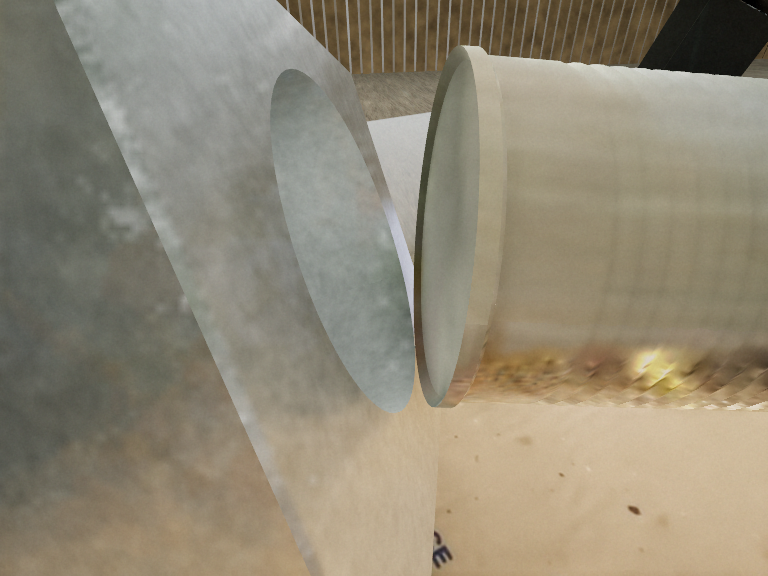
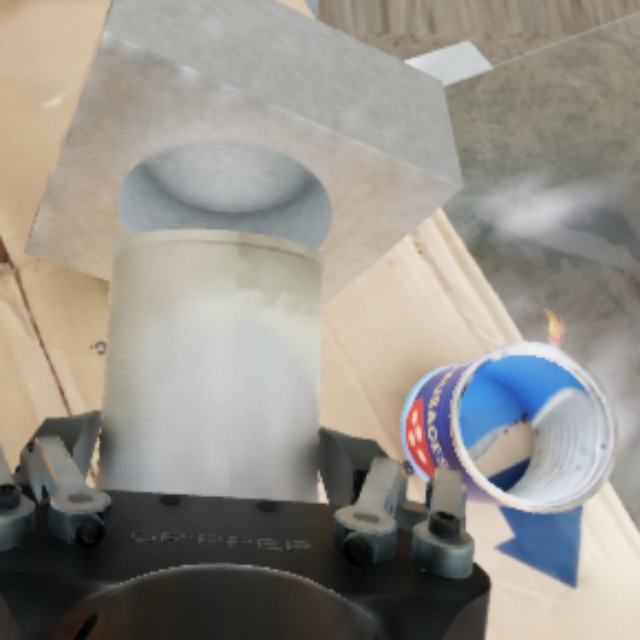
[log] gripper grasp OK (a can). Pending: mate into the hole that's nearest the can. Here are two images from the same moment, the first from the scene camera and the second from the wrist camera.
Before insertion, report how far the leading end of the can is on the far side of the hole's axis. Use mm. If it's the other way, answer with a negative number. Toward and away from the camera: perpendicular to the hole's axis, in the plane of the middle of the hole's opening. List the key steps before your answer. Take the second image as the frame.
The second image: leading end at (216, 258), hole at (222, 218)
The first image: leading end at (433, 234), hole at (363, 242)
Let g be the gap along the axis, d the offset away from the second image's camera, and s the offset to the right in the second image
s ≈ -0.9 mm
In the second image it looks 14.0 mm out along the axis: 0.75 g + 0.66 d = 14.0
In the first image it looks 3.2 mm across the axis (down is positive): 0.89 d - 0.45 s = 3.2
Solving: g = 15.9 mm, d = 3.1 mm
Answer: 3.1
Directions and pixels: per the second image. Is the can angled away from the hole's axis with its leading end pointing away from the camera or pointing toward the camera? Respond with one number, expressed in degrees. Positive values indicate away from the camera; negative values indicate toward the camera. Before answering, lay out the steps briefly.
If it were straight, the can would be seen about 52° from end-on
It's seen about 77° from end-on
Its tail end leans 77 - 52 = 25° away from the camera, so its leading end points toward the camera
Answer: -25
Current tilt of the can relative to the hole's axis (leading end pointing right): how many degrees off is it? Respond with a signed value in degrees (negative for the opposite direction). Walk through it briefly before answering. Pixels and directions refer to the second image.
Leading end at (216, 258)
50 mm back along its center line: (207, 402)
If it were straight, that would be at (203, 385)
The difference has a component of 5.4 px right
At about 3.1 px/mm, that's 5.4 / 3.1 = 1.7 mm
Its tail end leans asin(1.7 / 50) = 2° that way, so its leading end points left
Answer: -2
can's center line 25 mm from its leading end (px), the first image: (542, 240)
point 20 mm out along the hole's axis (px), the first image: (446, 215)
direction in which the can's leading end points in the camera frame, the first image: [-1.00, -0.05, -0.04]
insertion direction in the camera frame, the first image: [-0.93, 0.27, 0.23]
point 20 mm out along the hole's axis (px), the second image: (218, 262)
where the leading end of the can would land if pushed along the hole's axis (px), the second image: (219, 224)
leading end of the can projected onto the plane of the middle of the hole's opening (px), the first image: (367, 255)
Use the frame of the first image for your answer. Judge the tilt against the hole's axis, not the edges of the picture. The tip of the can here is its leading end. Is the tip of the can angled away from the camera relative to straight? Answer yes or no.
no
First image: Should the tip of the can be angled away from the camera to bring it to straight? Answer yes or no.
yes
